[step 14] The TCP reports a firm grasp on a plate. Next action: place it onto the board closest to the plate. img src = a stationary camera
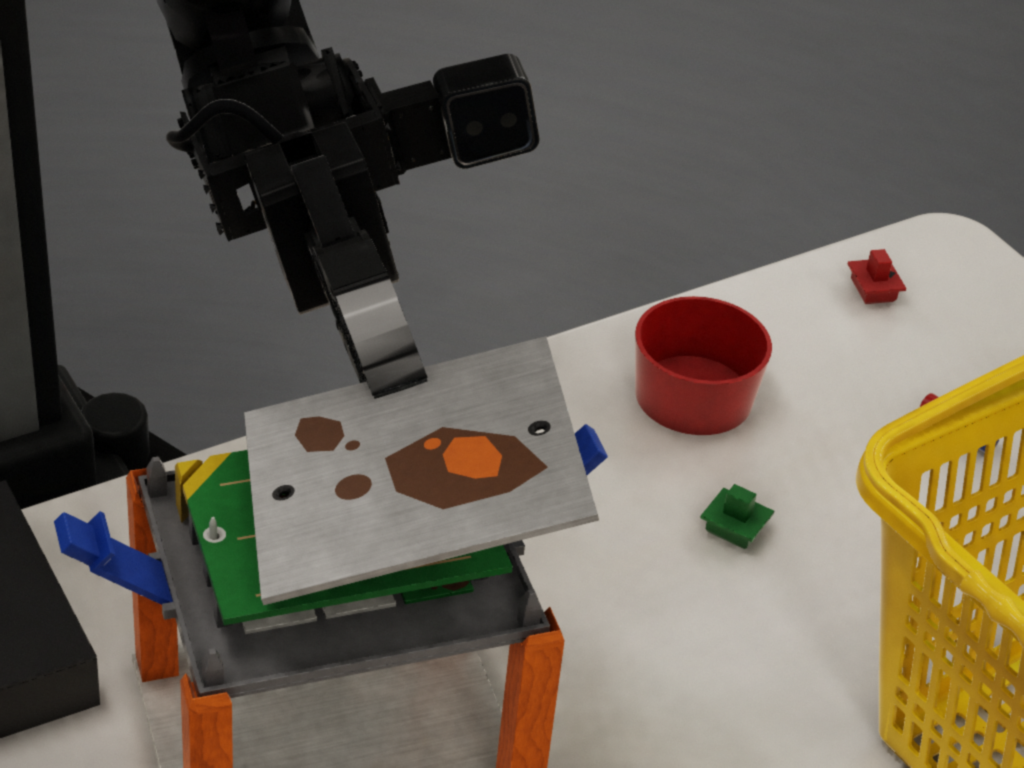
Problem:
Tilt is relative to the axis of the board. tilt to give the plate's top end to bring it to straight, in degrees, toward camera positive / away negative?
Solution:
+2.6°
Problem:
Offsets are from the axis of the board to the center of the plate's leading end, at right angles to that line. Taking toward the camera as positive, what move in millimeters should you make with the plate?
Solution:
-5 mm
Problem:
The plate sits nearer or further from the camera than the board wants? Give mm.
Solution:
Nearer, 5 mm.
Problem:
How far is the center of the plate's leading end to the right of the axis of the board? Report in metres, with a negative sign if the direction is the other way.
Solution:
0.031
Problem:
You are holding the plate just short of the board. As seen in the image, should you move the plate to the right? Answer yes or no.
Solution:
No
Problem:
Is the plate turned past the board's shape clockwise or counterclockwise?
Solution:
clockwise
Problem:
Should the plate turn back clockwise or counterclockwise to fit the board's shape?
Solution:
counterclockwise
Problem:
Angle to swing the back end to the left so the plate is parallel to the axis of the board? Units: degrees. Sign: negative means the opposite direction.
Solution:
-15.4
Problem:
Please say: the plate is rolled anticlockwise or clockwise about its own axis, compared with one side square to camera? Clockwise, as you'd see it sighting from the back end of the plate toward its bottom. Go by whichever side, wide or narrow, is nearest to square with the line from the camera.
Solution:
Clockwise
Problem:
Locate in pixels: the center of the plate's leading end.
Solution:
(413, 466)
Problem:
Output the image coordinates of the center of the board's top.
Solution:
(341, 512)
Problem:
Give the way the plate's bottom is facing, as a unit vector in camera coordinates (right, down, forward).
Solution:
[0.19, 0.77, 0.61]
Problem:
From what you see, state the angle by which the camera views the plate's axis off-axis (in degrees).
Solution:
51.0 degrees
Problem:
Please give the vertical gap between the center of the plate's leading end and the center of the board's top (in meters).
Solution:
0.034 m
